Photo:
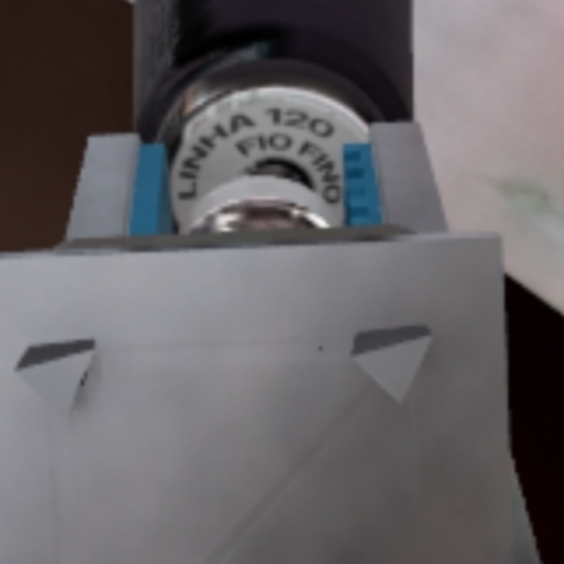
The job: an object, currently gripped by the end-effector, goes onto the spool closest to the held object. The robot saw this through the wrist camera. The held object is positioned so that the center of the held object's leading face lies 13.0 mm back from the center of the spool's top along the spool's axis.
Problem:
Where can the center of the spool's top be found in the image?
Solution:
(273, 191)
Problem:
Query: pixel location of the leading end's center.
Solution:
(262, 254)
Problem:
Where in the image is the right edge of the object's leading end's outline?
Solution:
(349, 254)
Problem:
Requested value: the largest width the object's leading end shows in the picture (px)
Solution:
173 px
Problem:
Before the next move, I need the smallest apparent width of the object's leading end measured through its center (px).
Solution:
159 px
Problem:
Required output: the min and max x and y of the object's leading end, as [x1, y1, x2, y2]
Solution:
[175, 173, 348, 333]
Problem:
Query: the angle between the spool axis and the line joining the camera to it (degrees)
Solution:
34.2 degrees
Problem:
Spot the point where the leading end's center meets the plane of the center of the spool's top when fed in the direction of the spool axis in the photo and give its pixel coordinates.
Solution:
(261, 194)
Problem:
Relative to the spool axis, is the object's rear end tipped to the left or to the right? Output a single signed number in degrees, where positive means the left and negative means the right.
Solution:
0.5
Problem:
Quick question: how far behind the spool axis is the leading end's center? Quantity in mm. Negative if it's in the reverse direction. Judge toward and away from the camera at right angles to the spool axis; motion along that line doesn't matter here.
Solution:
0.4
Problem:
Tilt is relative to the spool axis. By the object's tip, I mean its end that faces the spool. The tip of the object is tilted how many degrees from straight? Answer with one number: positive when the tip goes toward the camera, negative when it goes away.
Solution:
-13.5°
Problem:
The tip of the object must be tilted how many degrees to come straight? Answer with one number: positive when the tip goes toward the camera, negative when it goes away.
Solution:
+13.5°
